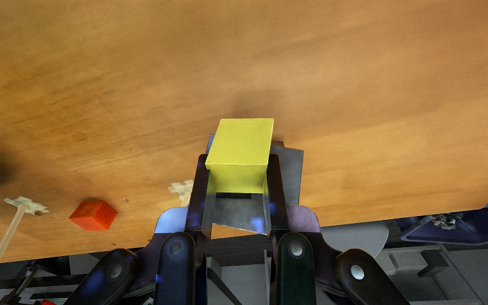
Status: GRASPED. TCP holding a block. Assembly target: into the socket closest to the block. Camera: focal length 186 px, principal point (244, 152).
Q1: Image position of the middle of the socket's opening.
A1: (233, 175)
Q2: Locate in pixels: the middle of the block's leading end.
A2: (243, 172)
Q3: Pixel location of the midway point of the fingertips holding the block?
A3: (239, 163)
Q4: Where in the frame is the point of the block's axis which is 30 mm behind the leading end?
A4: (242, 143)
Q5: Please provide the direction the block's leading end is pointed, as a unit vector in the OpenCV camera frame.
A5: [0.03, 0.56, 0.83]
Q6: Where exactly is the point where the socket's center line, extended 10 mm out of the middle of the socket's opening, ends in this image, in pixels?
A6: (232, 172)
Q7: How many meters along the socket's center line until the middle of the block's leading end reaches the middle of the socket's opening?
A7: Can't tell exactly when looking along the axis: about 0.0060 to 0.0190 m. A look from the side would settle it.
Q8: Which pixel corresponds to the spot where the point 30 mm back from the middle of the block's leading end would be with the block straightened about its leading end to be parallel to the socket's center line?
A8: (243, 158)
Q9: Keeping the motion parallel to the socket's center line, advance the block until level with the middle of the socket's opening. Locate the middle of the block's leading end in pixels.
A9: (243, 174)
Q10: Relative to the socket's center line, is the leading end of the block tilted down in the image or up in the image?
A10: Down
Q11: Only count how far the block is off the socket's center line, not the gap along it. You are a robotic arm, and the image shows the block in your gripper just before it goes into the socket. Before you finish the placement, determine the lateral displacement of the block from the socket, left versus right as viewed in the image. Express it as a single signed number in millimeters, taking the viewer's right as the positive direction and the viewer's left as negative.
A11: +6.8 mm
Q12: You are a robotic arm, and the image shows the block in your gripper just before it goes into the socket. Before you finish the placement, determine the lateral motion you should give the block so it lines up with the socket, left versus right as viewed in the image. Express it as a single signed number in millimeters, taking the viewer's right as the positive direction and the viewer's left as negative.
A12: -6.8 mm
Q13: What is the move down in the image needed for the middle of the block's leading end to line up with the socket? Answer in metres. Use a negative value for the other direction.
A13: 0.0007
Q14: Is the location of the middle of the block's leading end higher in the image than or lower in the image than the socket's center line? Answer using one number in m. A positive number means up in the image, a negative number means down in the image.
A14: 0.0007
